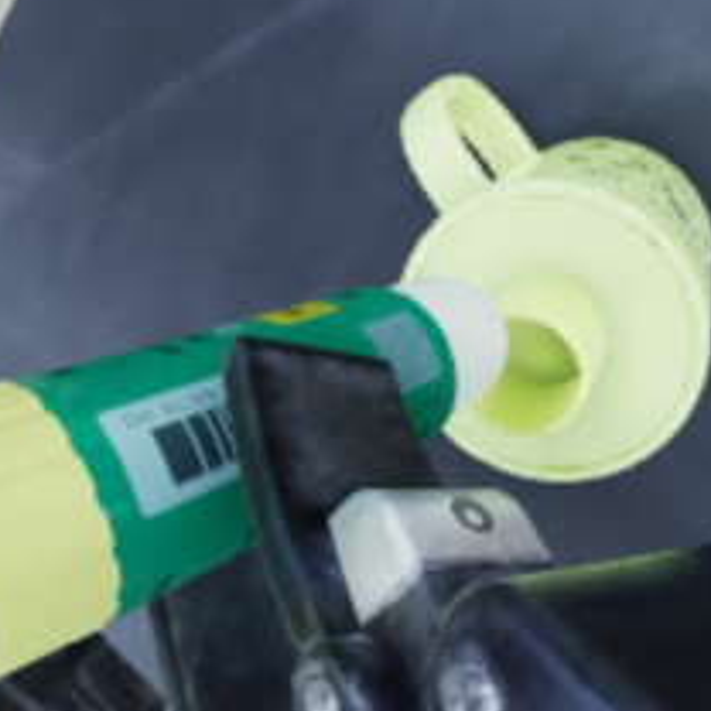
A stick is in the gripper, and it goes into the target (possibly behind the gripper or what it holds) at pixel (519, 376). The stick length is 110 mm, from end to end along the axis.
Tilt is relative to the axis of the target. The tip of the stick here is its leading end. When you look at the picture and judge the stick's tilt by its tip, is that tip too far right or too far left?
The tip is too far right.

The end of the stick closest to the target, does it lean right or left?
It leans right.

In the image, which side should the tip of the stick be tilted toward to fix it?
Left

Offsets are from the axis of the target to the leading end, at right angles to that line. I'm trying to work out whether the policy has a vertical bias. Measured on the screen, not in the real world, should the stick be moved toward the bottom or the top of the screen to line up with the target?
Bottom

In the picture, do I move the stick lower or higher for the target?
Move it lower in the picture.

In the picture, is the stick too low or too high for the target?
It's too high in the picture.

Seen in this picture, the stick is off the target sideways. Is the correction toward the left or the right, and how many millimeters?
Toward the right, 10.5 mm

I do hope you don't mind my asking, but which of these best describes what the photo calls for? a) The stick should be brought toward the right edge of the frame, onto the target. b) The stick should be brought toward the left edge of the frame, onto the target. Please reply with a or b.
a

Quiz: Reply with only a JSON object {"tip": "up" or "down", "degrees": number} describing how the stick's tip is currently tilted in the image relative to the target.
{"tip": "down", "degrees": 4}
